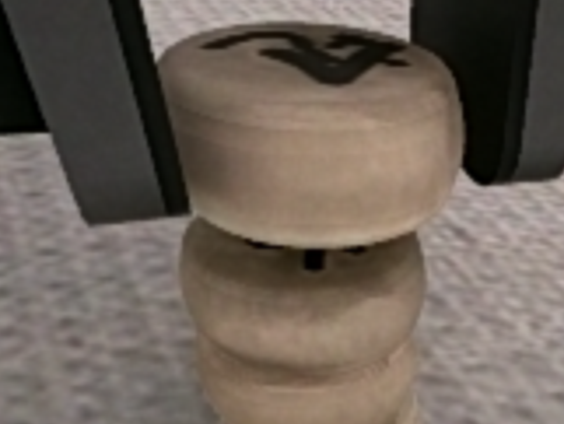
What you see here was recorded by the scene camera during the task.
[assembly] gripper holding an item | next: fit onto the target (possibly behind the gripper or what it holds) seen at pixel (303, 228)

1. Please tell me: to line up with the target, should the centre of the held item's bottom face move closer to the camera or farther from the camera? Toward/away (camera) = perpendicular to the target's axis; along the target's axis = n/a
Farther
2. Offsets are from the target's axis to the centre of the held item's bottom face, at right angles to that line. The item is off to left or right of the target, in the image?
Right
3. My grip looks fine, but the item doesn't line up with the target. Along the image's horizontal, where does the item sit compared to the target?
To the right of it.
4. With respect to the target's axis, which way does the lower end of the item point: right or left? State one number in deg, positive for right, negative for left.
1
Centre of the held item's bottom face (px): [322, 190]
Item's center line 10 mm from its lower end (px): [311, 73]
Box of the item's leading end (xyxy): [183, 139, 451, 256]
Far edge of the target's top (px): [299, 177]
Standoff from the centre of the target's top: 7 mm
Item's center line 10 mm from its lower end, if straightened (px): [313, 74]
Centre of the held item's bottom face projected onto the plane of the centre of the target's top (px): [328, 254]
